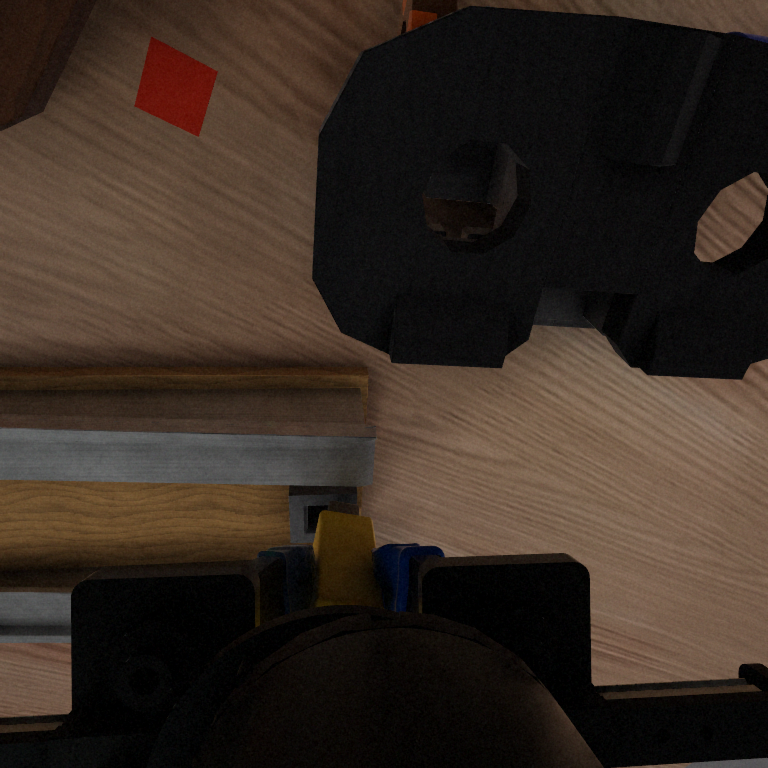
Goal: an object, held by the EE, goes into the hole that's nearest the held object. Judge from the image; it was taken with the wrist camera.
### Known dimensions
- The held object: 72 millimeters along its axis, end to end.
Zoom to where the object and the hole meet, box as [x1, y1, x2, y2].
[220, 390, 440, 610]
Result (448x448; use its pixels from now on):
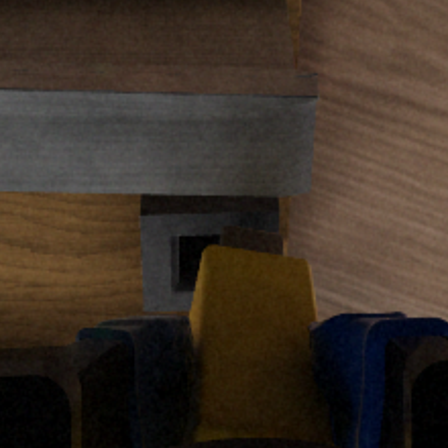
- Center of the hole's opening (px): (210, 263)
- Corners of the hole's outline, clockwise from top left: (172, 238), (247, 235), (246, 287), (174, 290)
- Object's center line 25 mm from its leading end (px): (248, 315)
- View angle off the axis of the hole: 46°
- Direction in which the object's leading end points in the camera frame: [-0.09, -0.23, 0.97]
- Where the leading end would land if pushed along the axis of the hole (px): (245, 235)
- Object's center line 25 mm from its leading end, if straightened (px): (252, 350)
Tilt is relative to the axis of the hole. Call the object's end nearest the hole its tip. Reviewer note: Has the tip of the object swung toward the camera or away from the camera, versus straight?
The tip has swung 18° away from the camera.
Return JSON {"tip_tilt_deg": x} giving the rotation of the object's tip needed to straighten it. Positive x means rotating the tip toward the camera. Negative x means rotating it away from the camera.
{"tip_tilt_deg": 18}
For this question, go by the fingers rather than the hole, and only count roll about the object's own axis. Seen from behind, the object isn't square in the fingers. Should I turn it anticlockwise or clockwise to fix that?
anticlockwise
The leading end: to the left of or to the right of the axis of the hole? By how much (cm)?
0.7 cm right
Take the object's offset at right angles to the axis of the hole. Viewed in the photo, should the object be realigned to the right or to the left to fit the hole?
Left
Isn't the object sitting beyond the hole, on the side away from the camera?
No
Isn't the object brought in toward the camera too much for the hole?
Yes
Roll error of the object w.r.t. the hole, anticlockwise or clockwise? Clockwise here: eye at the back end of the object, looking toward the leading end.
Clockwise
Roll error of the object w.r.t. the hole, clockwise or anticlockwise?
Clockwise
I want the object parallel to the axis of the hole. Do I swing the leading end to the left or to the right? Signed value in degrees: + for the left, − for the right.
1
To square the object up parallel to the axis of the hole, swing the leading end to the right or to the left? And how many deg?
1° left
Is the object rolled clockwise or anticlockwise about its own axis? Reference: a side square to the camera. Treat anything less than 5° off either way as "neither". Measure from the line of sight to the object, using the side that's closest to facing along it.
Clockwise
